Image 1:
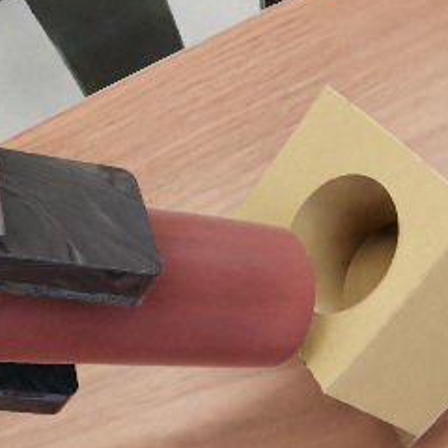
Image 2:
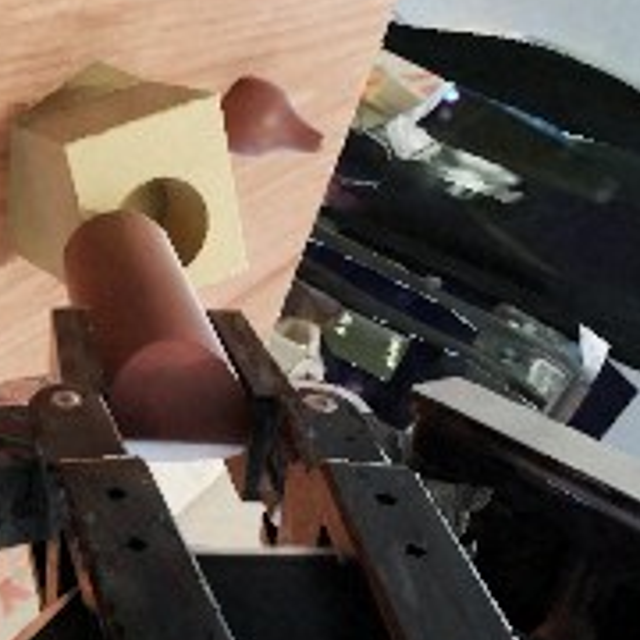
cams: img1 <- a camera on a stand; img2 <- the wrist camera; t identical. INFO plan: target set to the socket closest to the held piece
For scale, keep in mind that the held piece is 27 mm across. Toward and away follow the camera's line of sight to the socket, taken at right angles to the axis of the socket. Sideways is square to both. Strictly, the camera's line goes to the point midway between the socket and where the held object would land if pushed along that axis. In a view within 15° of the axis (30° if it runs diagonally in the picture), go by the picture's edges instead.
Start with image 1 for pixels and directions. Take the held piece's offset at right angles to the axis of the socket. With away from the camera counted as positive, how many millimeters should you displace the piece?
-3.3 mm
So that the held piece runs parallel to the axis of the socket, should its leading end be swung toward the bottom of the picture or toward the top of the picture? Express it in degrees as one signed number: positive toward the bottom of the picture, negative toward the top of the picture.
17
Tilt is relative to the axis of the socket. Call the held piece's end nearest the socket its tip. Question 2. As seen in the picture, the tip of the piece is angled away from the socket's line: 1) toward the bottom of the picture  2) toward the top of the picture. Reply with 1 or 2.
2
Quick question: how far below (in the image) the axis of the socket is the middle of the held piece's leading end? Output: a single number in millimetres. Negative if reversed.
15.7
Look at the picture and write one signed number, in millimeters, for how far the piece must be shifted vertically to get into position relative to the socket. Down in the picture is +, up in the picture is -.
-15.7 mm
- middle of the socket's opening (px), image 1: [338, 242]
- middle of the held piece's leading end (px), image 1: [268, 296]
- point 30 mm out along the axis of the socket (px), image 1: [238, 177]
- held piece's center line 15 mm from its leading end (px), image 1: [206, 291]
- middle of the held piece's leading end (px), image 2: [116, 260]
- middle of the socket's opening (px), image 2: [160, 229]
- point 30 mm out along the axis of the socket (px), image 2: [220, 261]
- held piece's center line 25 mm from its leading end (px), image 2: [131, 305]
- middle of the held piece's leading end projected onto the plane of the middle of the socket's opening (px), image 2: [105, 252]
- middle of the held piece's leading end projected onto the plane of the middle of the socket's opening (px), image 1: [289, 307]
